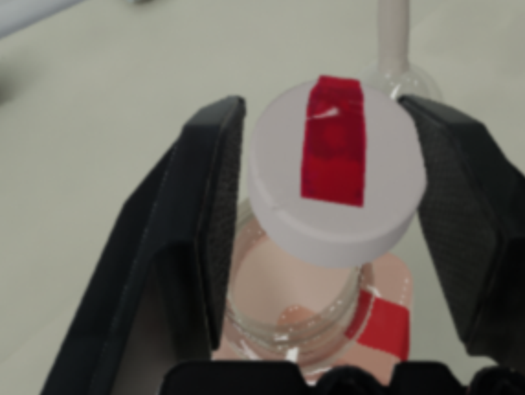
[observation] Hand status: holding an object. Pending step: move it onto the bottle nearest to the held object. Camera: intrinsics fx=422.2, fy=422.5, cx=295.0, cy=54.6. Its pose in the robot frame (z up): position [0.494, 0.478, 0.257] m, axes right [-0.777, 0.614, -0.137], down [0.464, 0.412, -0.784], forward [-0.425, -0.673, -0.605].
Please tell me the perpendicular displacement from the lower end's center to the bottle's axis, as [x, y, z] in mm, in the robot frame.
[17.0, 0.6, 0.0]
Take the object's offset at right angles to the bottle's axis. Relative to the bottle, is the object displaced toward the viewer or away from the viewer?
Away from the viewer
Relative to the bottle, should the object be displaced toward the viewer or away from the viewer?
Toward the viewer
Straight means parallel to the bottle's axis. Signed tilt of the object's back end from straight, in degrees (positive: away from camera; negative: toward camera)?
-14°
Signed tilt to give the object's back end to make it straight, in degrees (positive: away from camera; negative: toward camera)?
+14°
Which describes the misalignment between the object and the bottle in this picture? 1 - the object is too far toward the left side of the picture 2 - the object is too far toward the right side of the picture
2
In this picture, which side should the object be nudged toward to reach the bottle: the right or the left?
It should be nudged toward the left.
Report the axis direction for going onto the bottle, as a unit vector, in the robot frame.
[0.00, 0.00, -1.00]
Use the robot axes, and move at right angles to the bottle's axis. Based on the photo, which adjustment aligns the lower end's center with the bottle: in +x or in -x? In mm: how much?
+x, 17.0 mm
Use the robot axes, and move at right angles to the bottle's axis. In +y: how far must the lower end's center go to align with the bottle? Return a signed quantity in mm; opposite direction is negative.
+0.6
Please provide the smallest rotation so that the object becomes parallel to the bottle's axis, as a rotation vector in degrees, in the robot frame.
[16, 0, 0]
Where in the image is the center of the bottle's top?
[284, 247]
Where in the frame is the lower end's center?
[332, 176]
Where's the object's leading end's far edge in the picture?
[316, 105]
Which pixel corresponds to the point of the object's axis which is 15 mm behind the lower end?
[339, 146]
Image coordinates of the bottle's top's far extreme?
[274, 184]
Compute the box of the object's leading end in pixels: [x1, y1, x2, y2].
[247, 105, 417, 268]
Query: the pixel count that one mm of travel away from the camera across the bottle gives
4.1
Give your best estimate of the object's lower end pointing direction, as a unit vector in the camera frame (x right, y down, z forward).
[-0.03, 0.64, 0.76]
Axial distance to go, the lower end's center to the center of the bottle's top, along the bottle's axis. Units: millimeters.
10.2 mm
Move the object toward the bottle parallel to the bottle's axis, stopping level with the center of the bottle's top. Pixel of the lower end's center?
[335, 201]
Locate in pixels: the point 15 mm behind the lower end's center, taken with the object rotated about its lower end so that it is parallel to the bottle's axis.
[326, 133]
